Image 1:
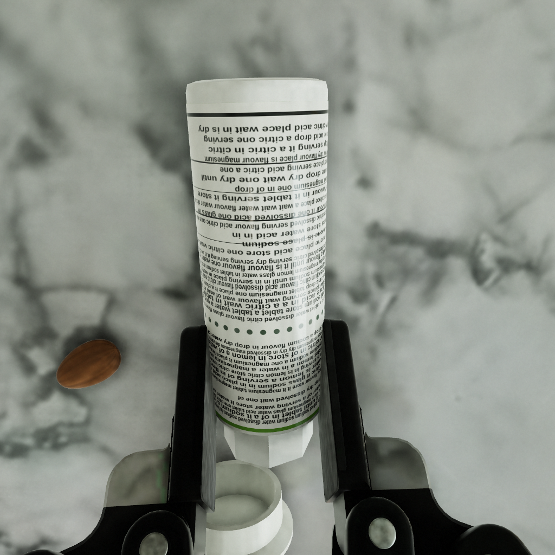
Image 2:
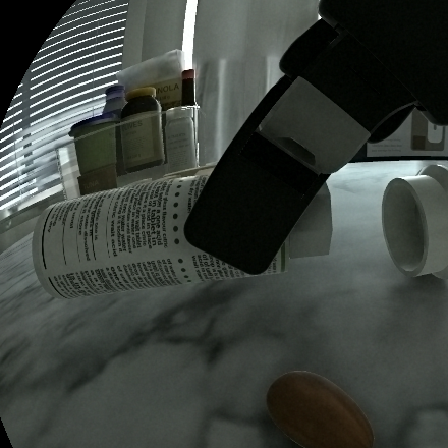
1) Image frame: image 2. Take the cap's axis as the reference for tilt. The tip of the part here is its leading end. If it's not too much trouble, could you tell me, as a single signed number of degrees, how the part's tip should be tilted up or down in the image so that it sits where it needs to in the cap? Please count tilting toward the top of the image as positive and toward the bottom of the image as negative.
+6.1°
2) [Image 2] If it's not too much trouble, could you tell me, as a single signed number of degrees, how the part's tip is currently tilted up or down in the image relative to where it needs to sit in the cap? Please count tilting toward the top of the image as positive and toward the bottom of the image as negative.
-6.1°
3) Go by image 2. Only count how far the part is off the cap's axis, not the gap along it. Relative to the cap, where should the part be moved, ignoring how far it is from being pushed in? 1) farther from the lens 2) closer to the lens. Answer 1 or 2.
2
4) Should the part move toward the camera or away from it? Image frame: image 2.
toward
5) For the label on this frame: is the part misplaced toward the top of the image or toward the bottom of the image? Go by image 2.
Top
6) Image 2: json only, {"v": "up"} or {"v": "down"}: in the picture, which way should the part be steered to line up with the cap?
{"v": "down"}
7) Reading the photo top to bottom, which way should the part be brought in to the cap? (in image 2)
Toward the bottom
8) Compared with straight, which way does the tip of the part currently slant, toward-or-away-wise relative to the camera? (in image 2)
Away from the camera
